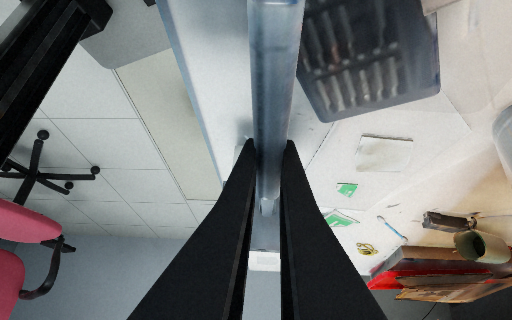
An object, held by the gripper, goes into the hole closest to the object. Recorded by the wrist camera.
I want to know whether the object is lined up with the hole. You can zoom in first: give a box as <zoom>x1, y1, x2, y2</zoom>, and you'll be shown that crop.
<zoom>200, 180, 300, 280</zoom>
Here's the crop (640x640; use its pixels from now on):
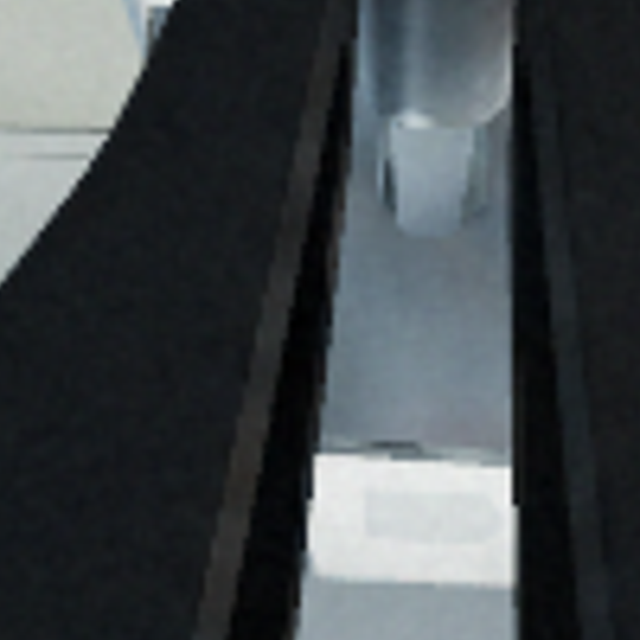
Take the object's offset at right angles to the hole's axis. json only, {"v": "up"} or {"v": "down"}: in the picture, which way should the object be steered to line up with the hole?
{"v": "up"}
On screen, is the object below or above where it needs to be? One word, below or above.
below
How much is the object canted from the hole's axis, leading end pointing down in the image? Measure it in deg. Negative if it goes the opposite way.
10
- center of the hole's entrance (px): (433, 164)
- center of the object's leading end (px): (428, 208)
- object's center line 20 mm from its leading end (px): (432, 123)
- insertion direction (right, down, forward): [0.04, 0.32, 0.95]
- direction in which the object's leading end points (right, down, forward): [0.02, 0.47, 0.88]
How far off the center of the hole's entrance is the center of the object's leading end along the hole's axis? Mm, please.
Hard to tell from nearly end-on: about 10 to 29 mm. A look from the side would help.
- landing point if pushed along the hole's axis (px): (430, 230)
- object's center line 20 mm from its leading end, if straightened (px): (425, 167)
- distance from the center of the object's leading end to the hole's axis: 6.1 mm
